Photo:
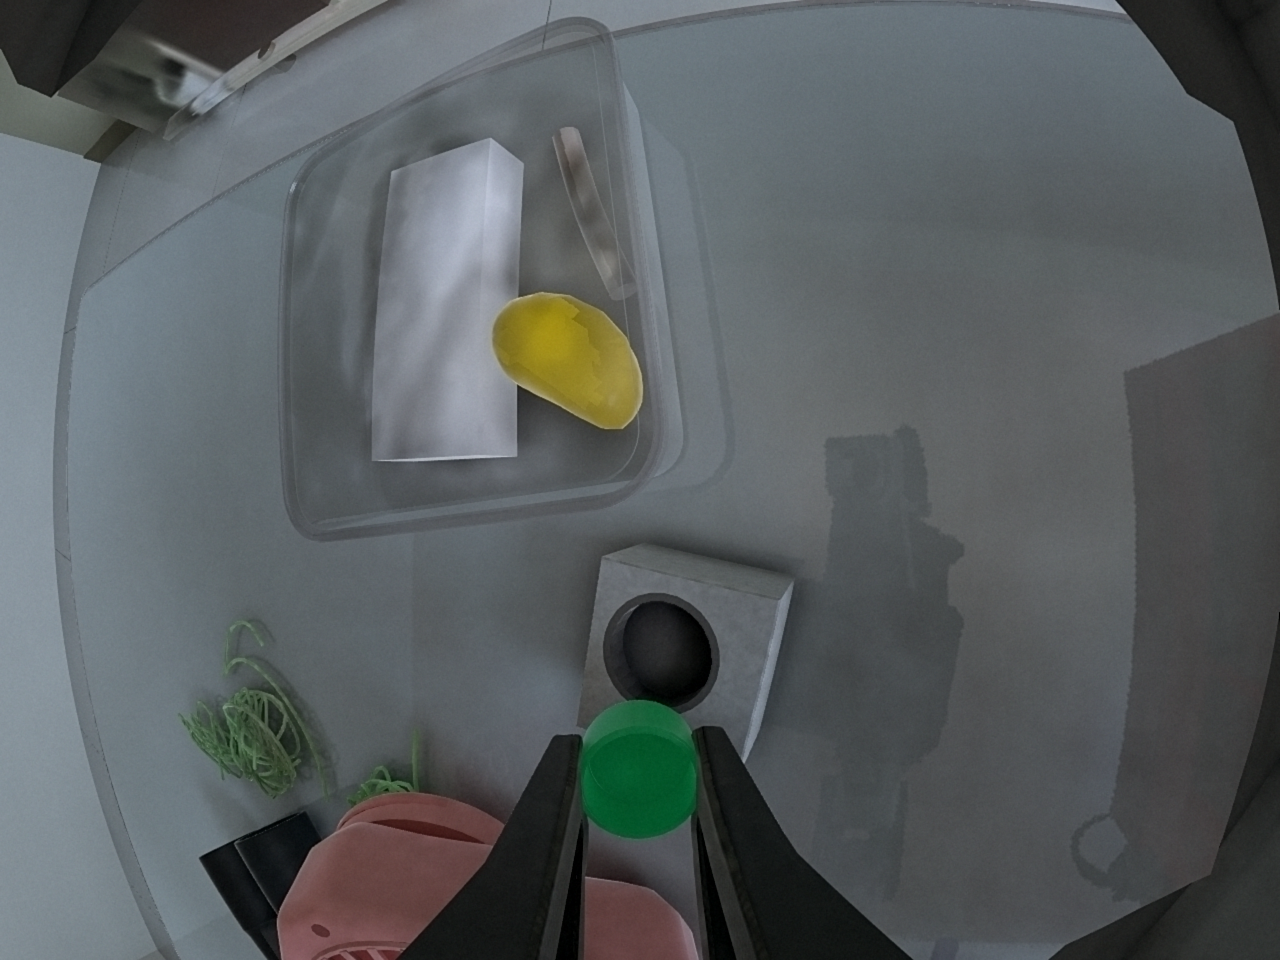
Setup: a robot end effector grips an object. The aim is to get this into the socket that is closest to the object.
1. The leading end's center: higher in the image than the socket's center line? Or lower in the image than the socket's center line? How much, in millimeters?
11.5 mm lower

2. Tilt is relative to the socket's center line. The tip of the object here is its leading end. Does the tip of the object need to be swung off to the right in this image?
Yes.

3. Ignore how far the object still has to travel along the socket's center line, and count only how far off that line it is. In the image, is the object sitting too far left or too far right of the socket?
Right

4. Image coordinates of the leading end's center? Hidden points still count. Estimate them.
(638, 754)

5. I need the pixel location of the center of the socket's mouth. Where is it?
(659, 655)

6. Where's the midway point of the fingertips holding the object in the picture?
(638, 750)

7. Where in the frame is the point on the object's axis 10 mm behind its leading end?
(639, 780)

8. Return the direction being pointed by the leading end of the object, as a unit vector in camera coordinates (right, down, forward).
[-0.02, 0.00, 1.00]

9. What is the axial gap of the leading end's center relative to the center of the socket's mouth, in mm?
23.2

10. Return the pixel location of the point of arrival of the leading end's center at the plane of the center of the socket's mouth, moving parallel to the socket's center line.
(677, 708)

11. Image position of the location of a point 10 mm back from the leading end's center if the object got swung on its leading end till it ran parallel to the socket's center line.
(616, 779)

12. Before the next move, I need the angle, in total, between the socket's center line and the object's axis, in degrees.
22
